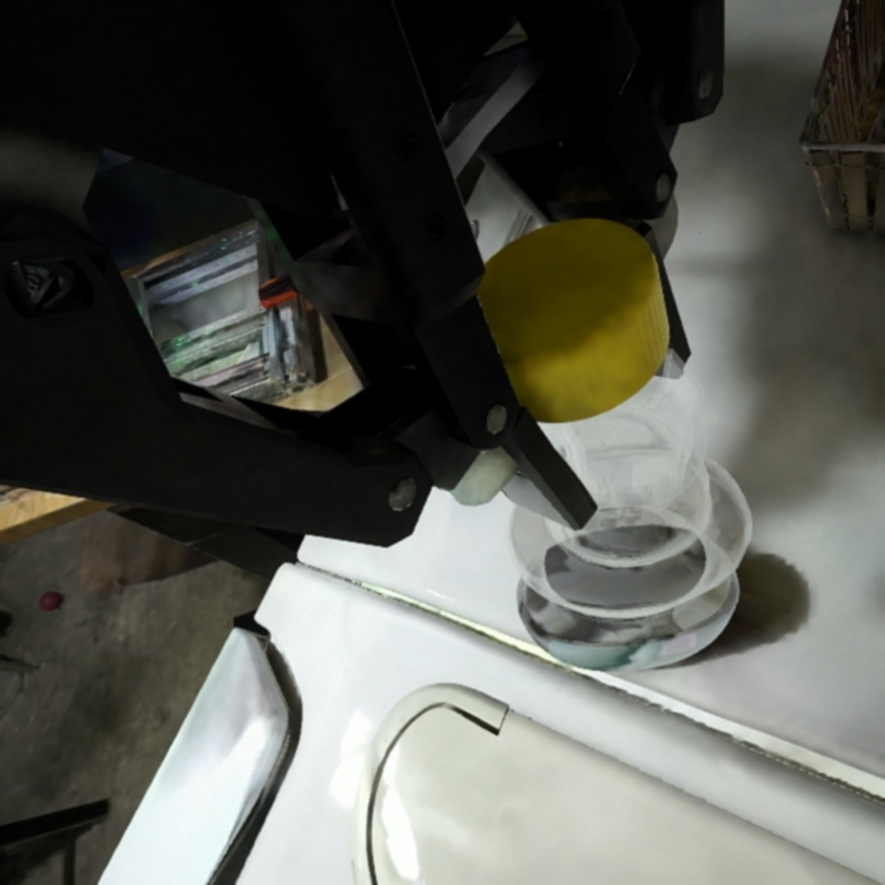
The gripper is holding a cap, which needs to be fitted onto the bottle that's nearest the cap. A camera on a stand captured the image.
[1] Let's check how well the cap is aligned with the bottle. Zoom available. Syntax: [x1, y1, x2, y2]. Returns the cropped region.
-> [300, 110, 770, 580]
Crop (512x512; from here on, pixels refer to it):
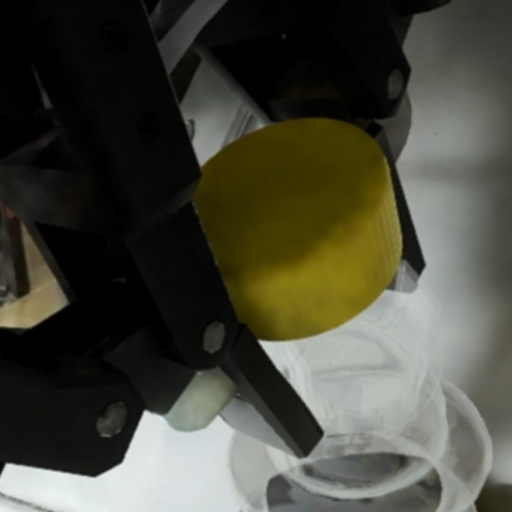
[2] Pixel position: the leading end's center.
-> x=295, y=260
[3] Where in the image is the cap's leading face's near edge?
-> x=293, y=342
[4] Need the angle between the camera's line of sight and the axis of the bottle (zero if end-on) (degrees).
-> 31
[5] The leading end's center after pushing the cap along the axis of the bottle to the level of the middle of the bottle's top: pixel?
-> x=299, y=295
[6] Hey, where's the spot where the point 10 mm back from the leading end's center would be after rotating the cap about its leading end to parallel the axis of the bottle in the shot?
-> x=291, y=223
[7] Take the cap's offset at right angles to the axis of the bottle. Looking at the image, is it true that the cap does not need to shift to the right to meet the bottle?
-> No
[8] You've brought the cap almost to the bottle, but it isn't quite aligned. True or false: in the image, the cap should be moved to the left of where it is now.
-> False
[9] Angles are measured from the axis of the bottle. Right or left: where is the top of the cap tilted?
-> left
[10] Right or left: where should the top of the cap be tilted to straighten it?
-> right
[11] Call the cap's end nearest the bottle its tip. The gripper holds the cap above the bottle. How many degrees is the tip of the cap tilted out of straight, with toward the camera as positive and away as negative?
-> +7°
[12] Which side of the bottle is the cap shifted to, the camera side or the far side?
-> The far side, 4.9 mm.
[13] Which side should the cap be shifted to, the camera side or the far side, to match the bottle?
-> The camera side, 4.9 mm.
